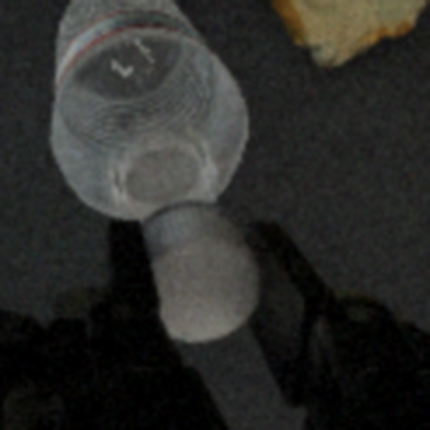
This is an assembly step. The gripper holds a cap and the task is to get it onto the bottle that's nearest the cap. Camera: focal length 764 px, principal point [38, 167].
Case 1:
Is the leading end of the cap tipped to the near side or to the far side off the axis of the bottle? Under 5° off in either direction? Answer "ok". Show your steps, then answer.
If it were straight, the cap would be seen about 29° from end-on
It's seen about 29° from end-on
Its back end leans 29 - 29 = 0°
=> ok
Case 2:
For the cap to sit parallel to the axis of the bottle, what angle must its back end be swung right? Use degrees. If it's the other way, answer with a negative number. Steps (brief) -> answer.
Leading end at [187, 254]
10 mm back along its center line: [195, 276]
If it were straight, that would be at [193, 276]
The difference has a component of 1.3 px right
At about 4.76 px/mm, that's 1.3 / 4.76 = 0.3 mm
Its back end leans asin(0.3 / 10) = 2° that way, so its leading end points left
=> -2
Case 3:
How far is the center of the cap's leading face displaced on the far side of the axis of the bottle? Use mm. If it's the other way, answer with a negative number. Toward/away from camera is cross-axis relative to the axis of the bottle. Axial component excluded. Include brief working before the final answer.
Leading end at [187, 254], bottle at [165, 188]
Gap along the axis ≈ 27.8 mm
Pushed straight on, it lands at [171, 204]
Its miss has a component of 16.6 px to the far side
Scale that way ≈ 3.55 px/mm
Offset = 16.6 / 3.55 = 4.7 mm
=> 4.7
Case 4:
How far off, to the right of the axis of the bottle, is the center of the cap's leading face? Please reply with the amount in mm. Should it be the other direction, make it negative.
0.3
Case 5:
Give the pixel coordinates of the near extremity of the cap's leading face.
[170, 201]
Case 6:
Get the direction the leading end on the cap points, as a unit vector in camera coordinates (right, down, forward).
[0.01, -0.35, 0.94]
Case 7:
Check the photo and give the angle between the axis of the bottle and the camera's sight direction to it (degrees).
24°
